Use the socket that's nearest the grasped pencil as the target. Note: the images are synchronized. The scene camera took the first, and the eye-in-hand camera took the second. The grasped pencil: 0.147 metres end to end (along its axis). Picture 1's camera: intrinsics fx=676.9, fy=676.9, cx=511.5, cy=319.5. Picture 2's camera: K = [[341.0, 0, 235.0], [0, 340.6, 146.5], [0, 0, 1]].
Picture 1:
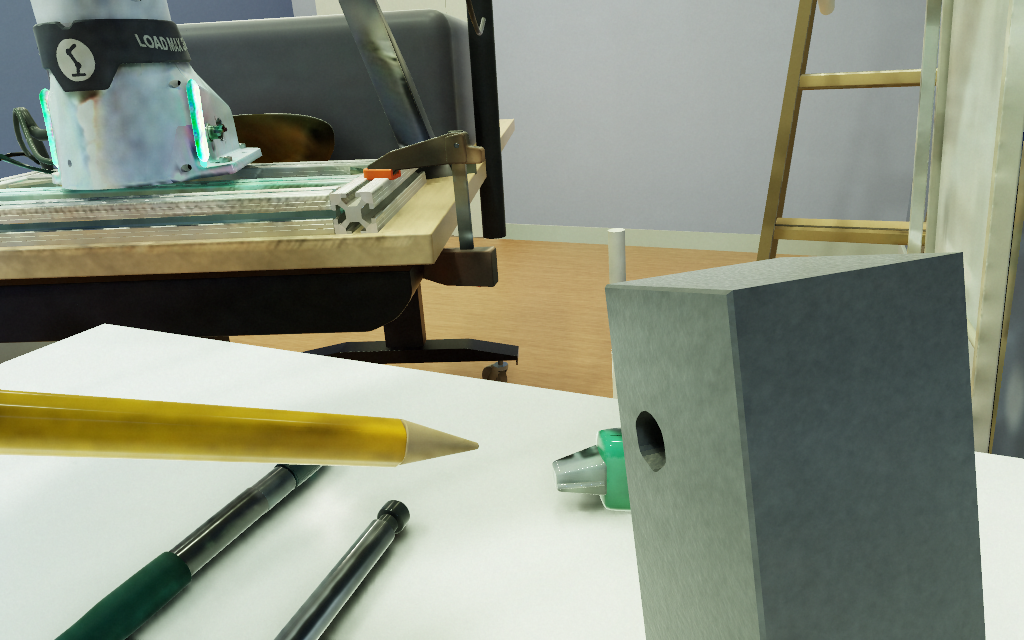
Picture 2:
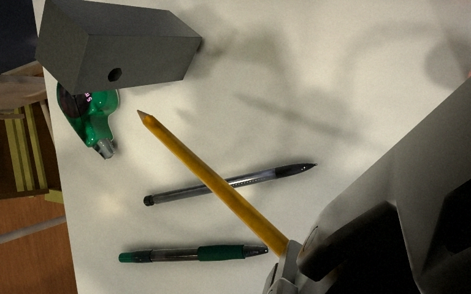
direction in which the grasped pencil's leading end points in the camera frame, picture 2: [-0.62, -0.48, 0.62]
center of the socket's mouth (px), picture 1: (650, 441)
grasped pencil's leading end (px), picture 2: (137, 110)
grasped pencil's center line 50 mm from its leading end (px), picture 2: (182, 152)
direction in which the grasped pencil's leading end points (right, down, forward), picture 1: [0.85, 0.14, 0.51]

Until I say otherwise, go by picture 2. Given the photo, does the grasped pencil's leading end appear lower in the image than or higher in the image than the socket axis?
lower

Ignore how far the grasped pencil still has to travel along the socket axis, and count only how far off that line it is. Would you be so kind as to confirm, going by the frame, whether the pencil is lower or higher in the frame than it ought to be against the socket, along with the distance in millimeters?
Lower, 6 mm
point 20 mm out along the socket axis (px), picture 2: (136, 94)
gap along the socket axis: 28 mm
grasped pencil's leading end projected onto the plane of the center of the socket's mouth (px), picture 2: (107, 82)
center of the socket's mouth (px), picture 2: (115, 74)
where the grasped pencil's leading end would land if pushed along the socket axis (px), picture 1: (634, 413)
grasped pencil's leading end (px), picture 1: (478, 446)

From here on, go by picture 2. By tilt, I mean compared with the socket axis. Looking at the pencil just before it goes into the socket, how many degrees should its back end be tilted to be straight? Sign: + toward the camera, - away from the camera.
-23°

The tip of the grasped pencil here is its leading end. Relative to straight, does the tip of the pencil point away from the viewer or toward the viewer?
away

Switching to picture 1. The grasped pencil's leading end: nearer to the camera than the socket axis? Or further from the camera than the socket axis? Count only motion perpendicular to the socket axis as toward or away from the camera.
further

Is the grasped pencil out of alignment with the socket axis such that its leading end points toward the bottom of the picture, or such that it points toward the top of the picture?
down

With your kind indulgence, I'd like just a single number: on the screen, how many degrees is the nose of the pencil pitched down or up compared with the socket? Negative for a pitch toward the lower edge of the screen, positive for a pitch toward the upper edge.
-12°
